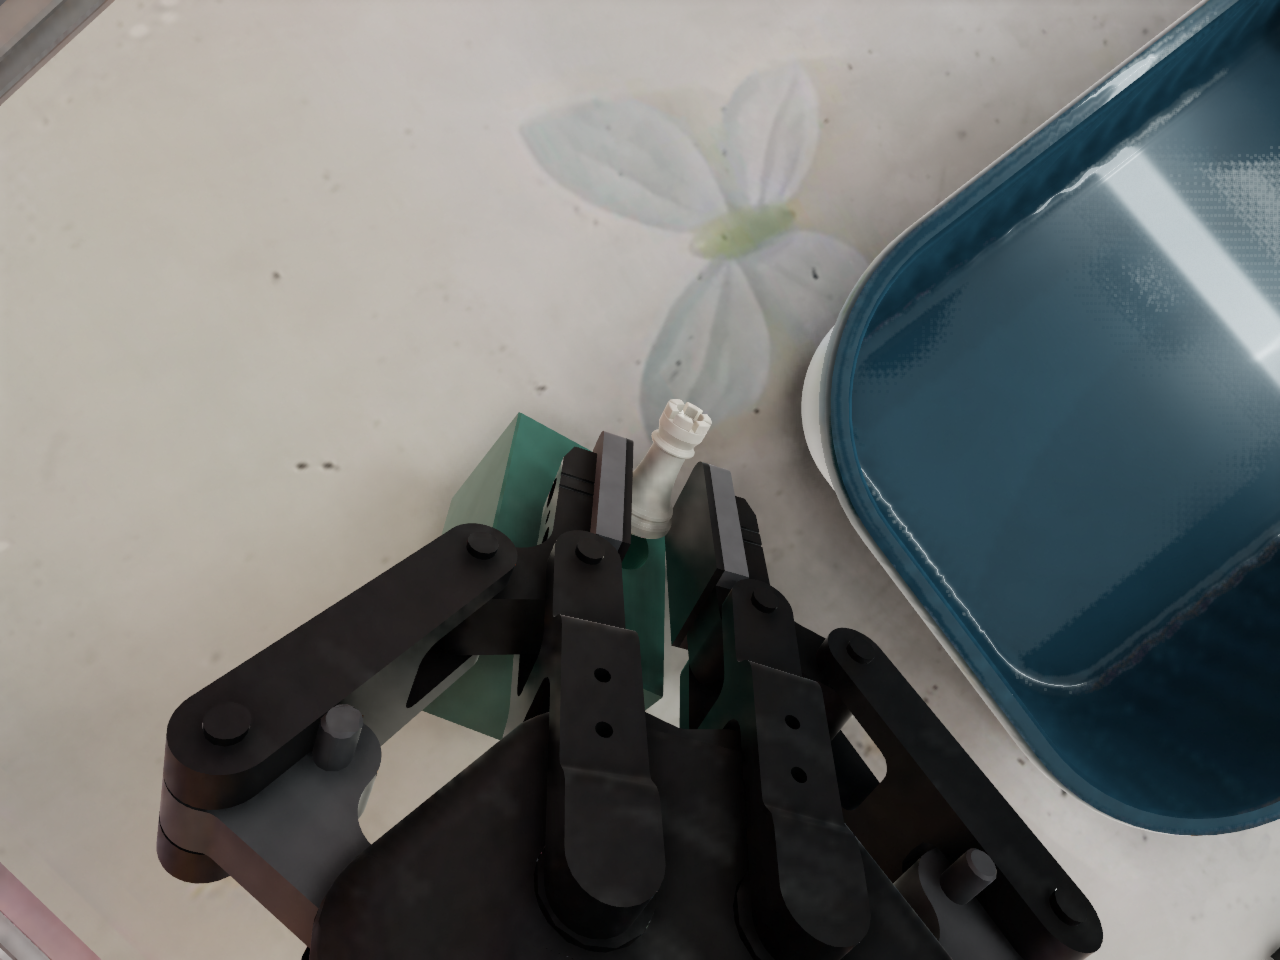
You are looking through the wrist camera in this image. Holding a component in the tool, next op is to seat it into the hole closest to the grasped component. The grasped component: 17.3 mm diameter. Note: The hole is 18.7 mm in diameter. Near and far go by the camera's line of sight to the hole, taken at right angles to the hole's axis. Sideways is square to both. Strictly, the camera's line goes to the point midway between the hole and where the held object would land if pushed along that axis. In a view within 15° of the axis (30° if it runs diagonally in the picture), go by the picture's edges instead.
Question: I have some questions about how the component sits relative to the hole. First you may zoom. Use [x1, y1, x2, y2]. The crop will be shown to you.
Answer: [530, 380, 810, 660]
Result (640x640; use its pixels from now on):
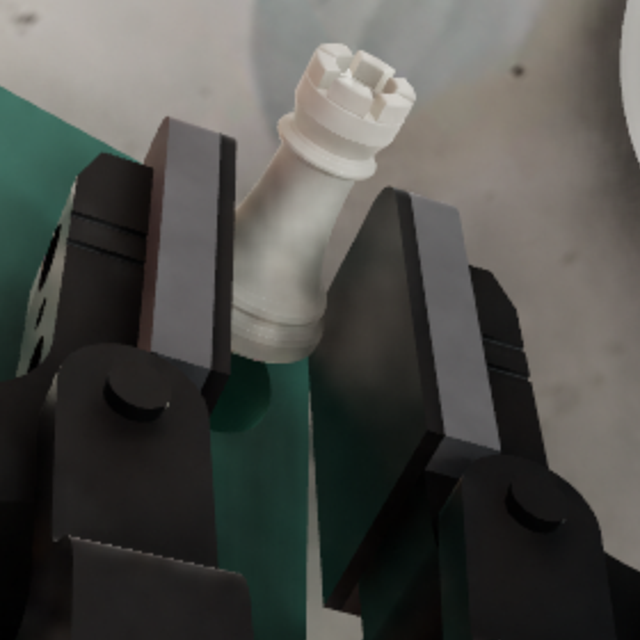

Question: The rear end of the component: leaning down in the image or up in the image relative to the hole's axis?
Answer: Up

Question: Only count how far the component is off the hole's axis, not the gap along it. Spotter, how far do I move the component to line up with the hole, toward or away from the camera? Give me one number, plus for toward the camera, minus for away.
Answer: -3 mm
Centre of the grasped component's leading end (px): [236, 312]
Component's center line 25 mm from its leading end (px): [348, 106]
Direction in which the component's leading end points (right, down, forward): [-0.43, 0.79, 0.44]
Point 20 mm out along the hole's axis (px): [311, 242]
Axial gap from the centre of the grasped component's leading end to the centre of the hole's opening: 10 mm
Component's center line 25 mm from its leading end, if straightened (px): [390, 158]
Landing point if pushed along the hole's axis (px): [183, 365]
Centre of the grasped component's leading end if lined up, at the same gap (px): [250, 303]
